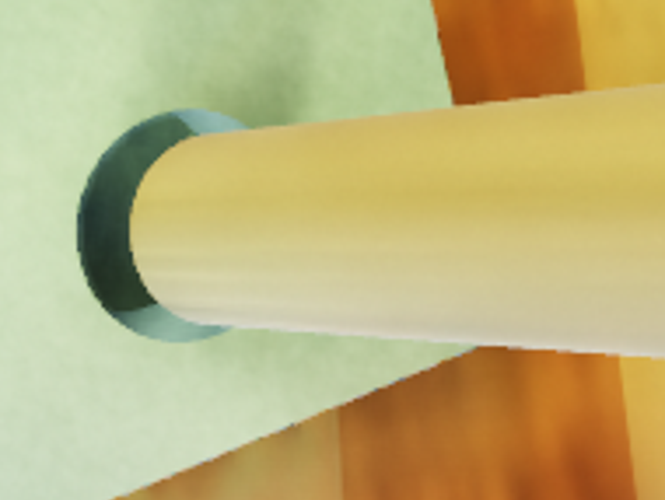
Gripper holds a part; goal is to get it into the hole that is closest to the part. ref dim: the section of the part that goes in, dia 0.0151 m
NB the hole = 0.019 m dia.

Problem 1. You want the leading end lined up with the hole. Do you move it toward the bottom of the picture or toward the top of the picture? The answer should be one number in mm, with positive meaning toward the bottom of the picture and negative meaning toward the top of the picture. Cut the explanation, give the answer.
0
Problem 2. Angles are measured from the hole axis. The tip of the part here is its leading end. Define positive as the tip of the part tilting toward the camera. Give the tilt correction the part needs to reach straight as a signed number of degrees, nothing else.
-7
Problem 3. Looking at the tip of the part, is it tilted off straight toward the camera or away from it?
Toward
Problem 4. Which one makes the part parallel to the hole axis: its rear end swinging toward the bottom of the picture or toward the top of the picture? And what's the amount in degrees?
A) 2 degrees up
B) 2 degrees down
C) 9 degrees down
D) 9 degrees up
C
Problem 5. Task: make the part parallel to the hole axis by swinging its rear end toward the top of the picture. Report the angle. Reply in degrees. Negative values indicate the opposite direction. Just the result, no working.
-9
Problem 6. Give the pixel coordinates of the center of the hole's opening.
(188, 226)
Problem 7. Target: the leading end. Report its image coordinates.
(211, 228)
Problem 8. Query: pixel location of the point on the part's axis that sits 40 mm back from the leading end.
(573, 229)
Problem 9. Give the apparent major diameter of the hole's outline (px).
236 px
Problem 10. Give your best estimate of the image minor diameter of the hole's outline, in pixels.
215 px
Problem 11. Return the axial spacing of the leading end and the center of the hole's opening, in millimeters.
4 mm
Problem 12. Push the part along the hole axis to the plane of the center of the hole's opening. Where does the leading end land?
(194, 223)
